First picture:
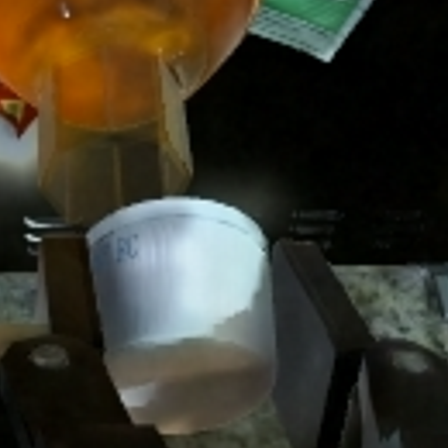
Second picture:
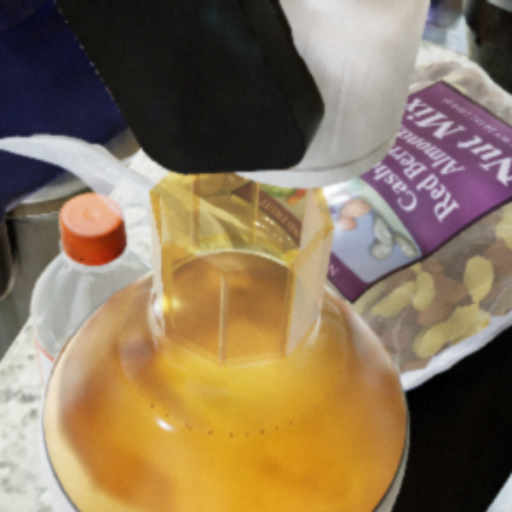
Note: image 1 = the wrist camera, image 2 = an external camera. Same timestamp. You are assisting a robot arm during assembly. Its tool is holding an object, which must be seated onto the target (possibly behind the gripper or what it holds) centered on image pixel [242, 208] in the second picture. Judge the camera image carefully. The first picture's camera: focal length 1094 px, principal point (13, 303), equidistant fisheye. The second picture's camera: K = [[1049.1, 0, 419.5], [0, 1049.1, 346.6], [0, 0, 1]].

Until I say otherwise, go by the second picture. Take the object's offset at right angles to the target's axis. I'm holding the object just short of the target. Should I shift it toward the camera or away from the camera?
I should shift it toward the camera.
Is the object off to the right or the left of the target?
It's off to the right.
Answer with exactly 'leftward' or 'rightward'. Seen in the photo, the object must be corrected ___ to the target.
leftward
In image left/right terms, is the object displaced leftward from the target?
No
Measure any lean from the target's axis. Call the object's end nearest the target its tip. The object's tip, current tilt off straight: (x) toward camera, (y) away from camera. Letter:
y
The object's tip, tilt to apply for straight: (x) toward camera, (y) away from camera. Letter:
x
